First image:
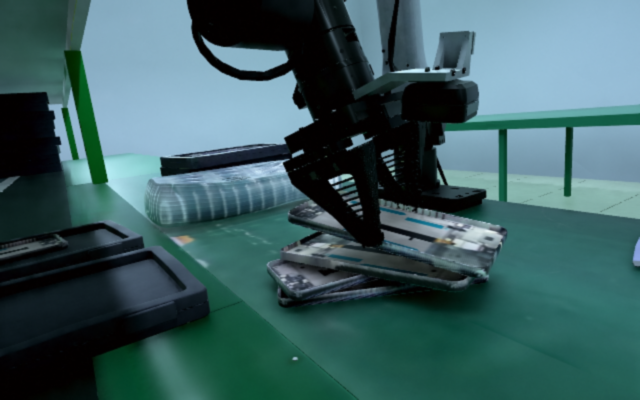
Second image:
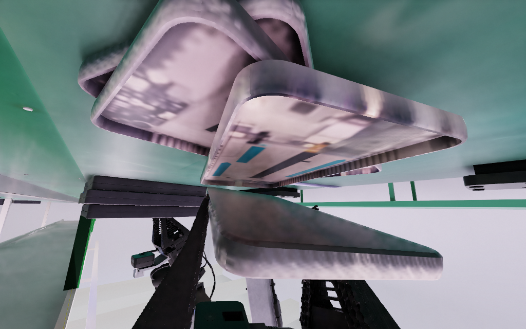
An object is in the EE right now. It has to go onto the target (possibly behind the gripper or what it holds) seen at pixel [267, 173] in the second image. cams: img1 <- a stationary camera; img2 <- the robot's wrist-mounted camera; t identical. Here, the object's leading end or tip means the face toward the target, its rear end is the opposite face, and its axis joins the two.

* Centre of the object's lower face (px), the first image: (390, 228)
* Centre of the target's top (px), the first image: (377, 248)
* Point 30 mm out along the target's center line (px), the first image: (375, 214)
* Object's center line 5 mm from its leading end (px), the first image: (391, 223)
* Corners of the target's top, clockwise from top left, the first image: (274, 251), (325, 227), (493, 246), (463, 283)
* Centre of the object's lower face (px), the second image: (266, 202)
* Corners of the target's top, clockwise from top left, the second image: (243, 78), (484, 140), (271, 188), (199, 184)
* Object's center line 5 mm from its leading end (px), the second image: (265, 209)
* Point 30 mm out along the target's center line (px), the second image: (267, 222)
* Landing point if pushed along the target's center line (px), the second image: (266, 177)
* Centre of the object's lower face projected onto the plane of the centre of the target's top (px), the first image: (392, 249)

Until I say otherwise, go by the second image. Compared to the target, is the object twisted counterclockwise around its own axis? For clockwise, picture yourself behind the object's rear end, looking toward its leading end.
Yes

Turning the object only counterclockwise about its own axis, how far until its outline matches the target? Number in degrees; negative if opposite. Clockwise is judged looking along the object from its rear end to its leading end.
-2

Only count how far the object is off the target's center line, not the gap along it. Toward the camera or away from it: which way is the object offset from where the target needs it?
Away

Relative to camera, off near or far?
Far

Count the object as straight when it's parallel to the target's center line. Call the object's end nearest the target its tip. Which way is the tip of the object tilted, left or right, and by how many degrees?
Right, 8 degrees

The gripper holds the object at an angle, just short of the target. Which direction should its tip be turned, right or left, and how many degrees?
Left, 8 degrees

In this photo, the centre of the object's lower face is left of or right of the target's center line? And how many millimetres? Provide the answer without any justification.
Left, 0.6 mm

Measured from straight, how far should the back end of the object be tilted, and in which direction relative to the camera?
8°, toward the camera

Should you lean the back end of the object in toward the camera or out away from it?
toward

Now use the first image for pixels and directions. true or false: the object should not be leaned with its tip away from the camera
true

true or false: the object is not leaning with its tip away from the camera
false
